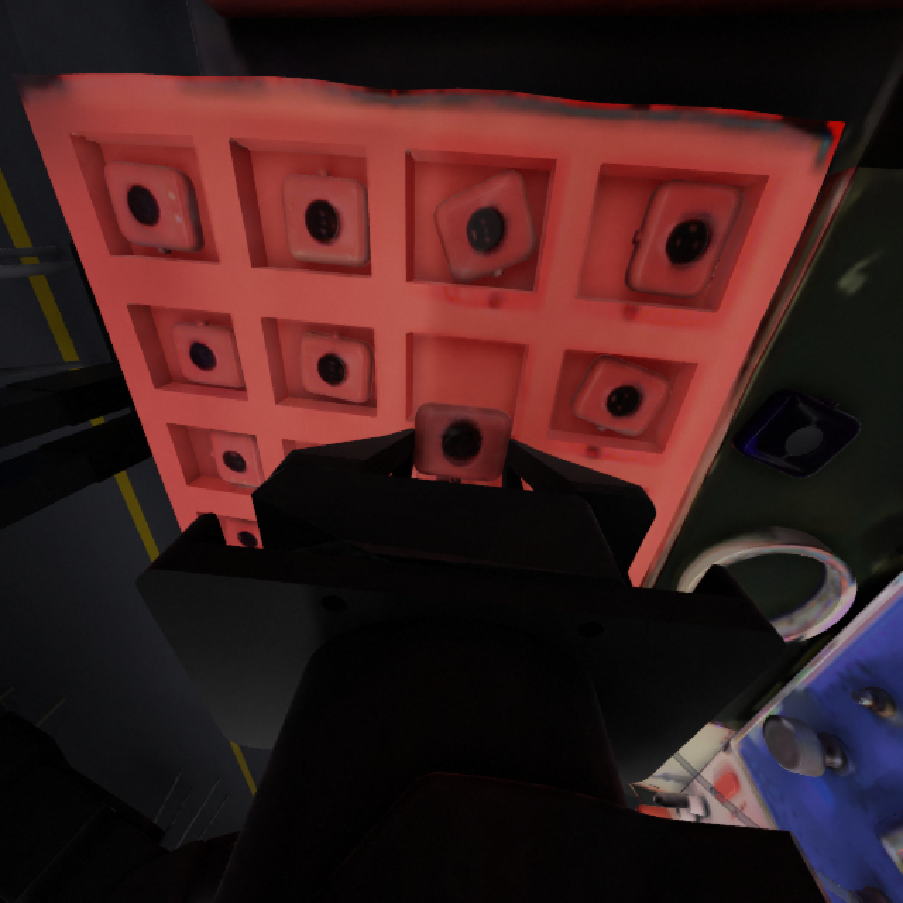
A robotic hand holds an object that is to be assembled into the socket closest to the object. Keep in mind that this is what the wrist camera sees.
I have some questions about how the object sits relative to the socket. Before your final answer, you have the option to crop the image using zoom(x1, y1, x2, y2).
zoom(360, 320, 630, 590)
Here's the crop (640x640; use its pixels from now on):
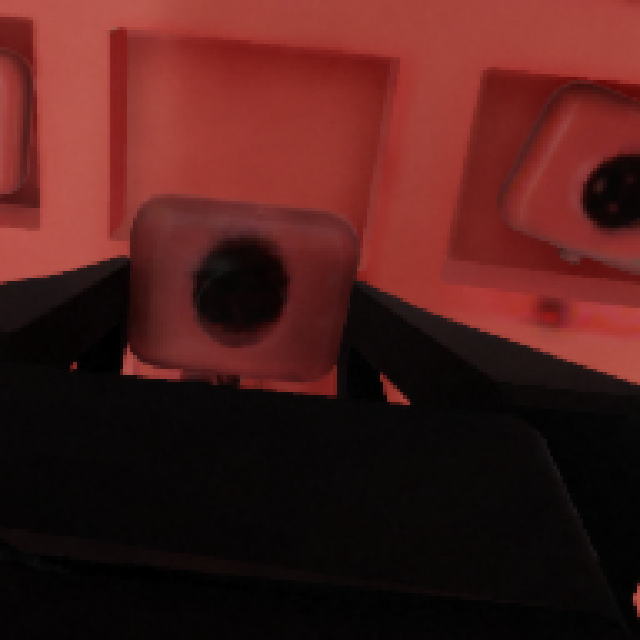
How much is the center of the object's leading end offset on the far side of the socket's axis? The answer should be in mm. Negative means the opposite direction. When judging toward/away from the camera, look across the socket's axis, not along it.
+13.1
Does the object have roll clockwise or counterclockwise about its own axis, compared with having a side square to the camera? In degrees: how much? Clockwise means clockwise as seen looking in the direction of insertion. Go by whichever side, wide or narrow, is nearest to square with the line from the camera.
Clockwise, 4°
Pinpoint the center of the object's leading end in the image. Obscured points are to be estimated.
[239, 282]
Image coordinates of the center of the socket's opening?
[243, 155]
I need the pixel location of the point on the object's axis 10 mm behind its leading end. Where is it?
[238, 309]
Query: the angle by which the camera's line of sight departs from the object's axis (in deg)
29°
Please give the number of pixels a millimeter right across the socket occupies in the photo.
4.5
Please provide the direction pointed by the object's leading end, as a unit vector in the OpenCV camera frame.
[0.05, -0.51, 0.86]
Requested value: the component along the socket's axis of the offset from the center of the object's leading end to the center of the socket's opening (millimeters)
35.1 mm
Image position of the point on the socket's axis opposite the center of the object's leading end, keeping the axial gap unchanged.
[223, 208]
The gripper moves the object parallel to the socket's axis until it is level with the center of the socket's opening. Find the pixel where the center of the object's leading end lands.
[256, 218]
